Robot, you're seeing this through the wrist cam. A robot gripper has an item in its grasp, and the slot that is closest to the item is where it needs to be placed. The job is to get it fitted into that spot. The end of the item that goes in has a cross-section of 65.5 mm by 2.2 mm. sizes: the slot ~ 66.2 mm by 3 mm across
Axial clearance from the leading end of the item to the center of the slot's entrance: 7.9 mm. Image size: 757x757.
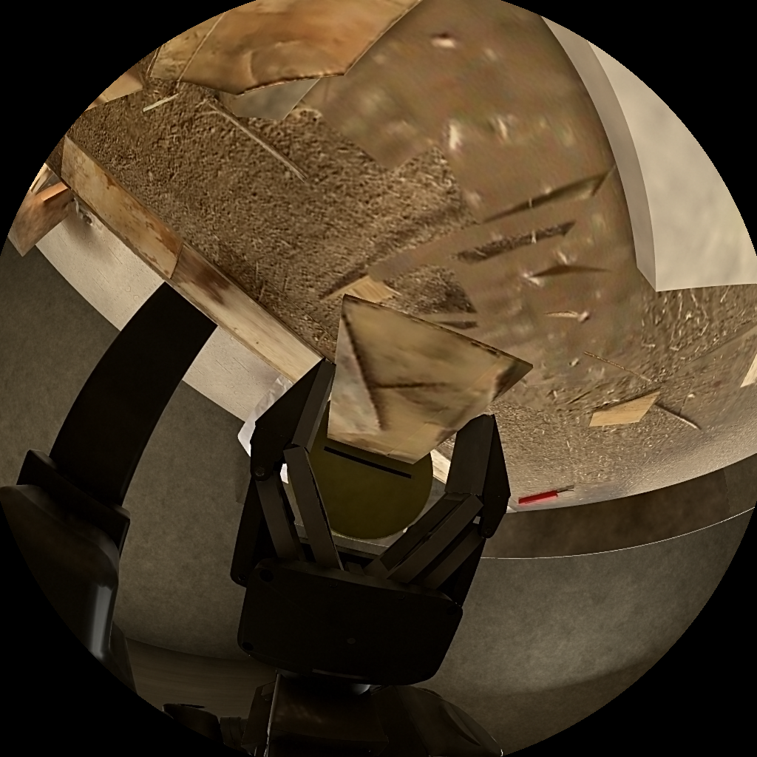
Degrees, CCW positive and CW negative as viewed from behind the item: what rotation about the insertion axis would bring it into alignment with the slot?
2°
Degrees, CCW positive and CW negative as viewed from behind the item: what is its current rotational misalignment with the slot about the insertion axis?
-2°
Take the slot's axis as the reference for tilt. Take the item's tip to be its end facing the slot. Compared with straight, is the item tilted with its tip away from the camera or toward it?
It's tilted with its tip away from the camera.
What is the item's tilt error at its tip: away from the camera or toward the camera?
The tip is off by 2° away from the camera.
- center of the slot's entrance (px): (369, 463)
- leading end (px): (371, 450)
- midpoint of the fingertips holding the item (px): (409, 385)
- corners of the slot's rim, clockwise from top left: (324, 446), (411, 474), (410, 478), (323, 450)
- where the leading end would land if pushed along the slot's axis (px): (366, 453)
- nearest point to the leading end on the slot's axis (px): (374, 461)
